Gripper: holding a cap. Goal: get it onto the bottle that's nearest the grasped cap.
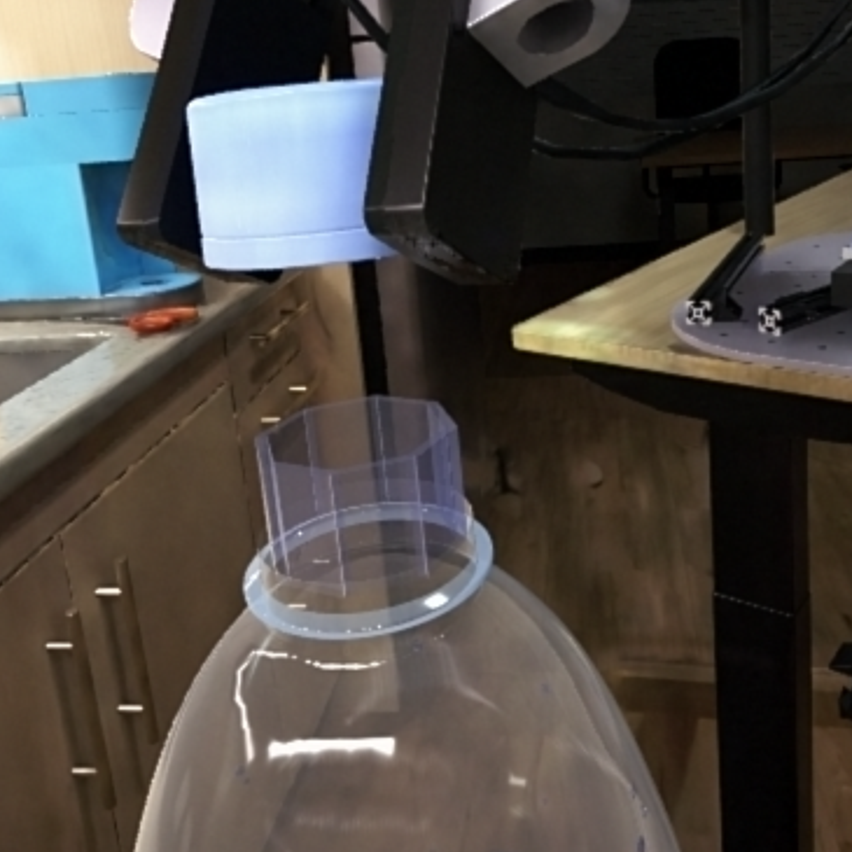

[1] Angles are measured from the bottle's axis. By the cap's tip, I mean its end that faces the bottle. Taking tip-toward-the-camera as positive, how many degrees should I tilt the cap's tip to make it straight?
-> -4.9 degrees
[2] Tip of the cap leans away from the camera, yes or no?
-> No
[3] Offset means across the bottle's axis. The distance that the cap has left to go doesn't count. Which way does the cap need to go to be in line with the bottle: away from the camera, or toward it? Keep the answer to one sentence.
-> It needs to go toward the camera.
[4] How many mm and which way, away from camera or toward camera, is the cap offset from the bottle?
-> 2 mm away from the camera.
